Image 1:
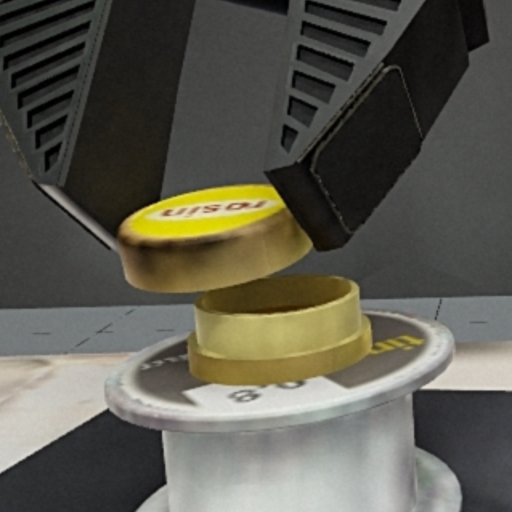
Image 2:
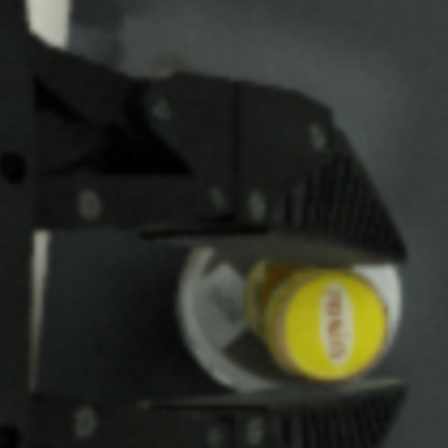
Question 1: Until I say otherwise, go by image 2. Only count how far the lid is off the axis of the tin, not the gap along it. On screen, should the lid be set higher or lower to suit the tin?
higher
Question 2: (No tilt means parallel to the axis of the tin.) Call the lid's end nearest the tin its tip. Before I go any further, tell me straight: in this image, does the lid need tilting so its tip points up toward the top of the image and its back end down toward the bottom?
No
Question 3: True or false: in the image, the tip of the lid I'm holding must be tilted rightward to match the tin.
True
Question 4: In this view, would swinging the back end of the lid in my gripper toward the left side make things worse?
No
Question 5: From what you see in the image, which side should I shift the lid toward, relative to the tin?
The left
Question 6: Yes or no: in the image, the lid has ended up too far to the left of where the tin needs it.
No
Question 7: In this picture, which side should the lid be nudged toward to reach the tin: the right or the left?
It should be nudged toward the left.
